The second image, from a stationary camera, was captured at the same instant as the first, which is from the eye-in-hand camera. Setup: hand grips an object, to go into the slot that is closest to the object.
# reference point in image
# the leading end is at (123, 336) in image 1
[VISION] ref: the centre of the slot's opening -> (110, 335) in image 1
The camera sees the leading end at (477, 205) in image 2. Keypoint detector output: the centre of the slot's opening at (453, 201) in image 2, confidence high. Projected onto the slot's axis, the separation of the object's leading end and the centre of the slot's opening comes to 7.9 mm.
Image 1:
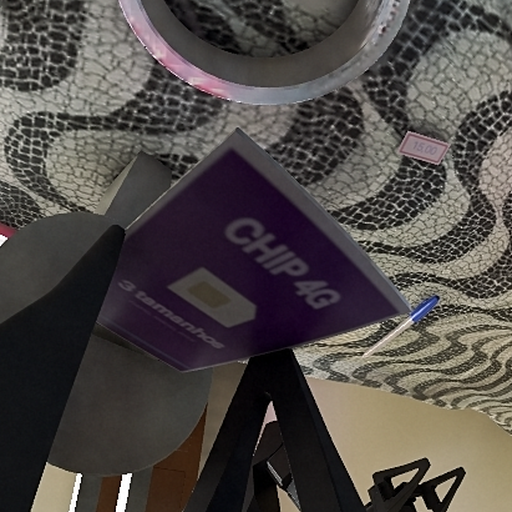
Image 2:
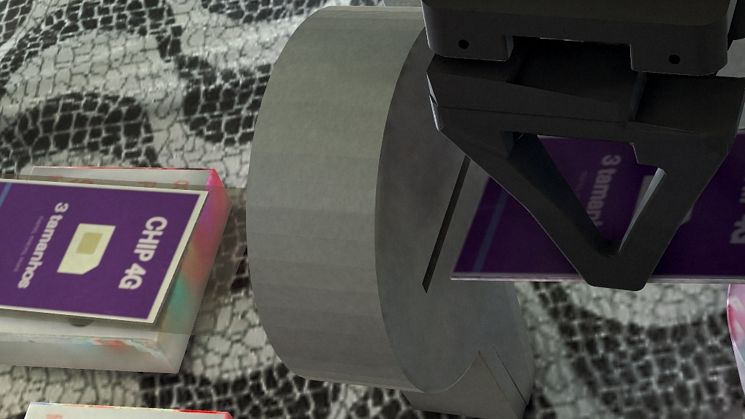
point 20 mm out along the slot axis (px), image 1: (137, 323)
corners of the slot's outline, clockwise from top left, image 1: (41, 298), (173, 355), (171, 365), (37, 310)
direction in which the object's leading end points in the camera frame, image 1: [-0.54, 0.38, 0.75]
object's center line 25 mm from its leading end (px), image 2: (564, 204)
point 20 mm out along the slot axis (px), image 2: (521, 206)
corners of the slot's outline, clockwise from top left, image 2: (478, 114), (482, 125), (426, 293), (422, 283)
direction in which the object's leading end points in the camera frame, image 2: [-0.91, 0.00, 0.41]
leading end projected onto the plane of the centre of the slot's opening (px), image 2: (450, 203)
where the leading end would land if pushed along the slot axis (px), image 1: (113, 340)
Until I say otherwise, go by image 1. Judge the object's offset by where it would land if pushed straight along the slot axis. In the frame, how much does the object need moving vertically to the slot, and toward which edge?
2.2 mm, toward the top edge
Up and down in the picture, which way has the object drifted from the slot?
Down
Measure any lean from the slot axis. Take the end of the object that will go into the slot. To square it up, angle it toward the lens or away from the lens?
Toward the lens
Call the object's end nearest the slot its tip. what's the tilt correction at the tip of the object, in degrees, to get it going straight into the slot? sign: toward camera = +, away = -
+4°
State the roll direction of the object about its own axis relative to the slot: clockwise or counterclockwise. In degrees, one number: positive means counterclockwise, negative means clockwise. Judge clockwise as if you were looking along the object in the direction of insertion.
-10
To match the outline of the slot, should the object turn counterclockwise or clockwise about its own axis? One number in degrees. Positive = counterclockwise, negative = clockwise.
+10
